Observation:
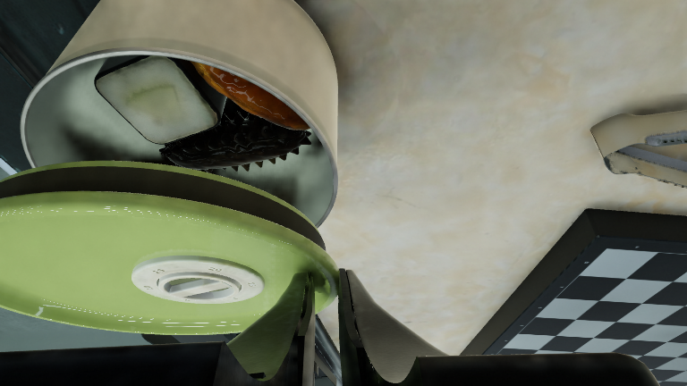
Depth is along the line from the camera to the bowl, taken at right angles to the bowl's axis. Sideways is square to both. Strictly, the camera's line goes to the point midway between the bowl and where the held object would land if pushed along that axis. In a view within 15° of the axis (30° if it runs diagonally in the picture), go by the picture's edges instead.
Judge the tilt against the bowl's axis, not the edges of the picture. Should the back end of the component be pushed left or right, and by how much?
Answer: Left, 7°

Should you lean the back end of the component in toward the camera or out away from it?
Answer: toward

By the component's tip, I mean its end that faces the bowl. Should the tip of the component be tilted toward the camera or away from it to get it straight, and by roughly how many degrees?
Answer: Away from the camera, 7°
